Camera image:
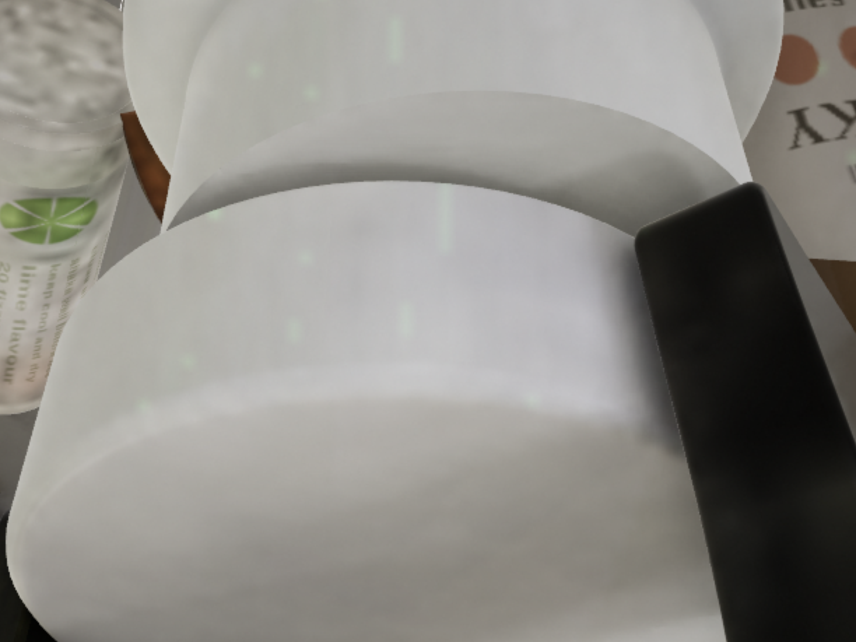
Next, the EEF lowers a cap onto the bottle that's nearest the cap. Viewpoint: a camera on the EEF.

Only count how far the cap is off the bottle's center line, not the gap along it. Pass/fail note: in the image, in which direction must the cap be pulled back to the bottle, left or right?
Right

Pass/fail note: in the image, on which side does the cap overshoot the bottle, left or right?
Left

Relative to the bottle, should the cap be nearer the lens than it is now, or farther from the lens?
Nearer

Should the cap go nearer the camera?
Yes

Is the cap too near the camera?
No

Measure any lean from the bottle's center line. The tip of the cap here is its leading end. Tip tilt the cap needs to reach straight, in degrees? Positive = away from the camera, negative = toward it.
-4°
